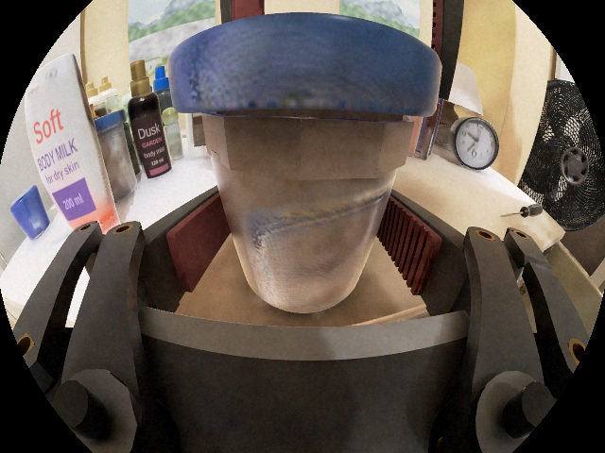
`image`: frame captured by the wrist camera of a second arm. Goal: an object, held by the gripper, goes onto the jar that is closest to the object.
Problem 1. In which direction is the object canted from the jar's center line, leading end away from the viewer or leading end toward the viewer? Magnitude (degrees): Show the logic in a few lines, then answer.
If it were straight, the object would be seen about 87° from end-on
It's seen about 86° from end-on
Its back end leans 87 - 86 = 1° toward the viewer, so its leading end points away from the viewer
So: Away, 1 degree

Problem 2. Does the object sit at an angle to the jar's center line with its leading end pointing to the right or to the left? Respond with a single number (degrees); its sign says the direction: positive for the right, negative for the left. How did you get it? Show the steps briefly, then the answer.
Leading end at (304, 92)
10 mm back along its center line: (304, 65)
If it were straight, that would be at (305, 65)
The difference has a component of 0.4 px to the left
At about 2.96 px/mm, that's 0.4 / 2.96 = 0.1 mm
Its back end leans asin(0.1 / 10) = 1° that way, so its leading end points to the right
So: 1

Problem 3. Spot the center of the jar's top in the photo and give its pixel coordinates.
(308, 101)

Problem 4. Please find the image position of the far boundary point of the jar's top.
(308, 95)

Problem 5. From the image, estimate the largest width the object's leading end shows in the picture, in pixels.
259 px

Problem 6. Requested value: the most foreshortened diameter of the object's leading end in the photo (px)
30 px

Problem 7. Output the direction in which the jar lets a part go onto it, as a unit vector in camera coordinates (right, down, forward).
[-0.02, 0.78, 0.63]

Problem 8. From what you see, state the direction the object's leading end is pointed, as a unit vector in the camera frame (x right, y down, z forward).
[-0.01, 0.76, 0.65]

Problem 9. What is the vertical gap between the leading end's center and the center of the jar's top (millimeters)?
3.9 mm

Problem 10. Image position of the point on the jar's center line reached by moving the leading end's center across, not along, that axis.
(308, 91)

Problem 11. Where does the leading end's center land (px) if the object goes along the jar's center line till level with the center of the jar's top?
(304, 102)

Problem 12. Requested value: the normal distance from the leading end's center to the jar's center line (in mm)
5.6 mm
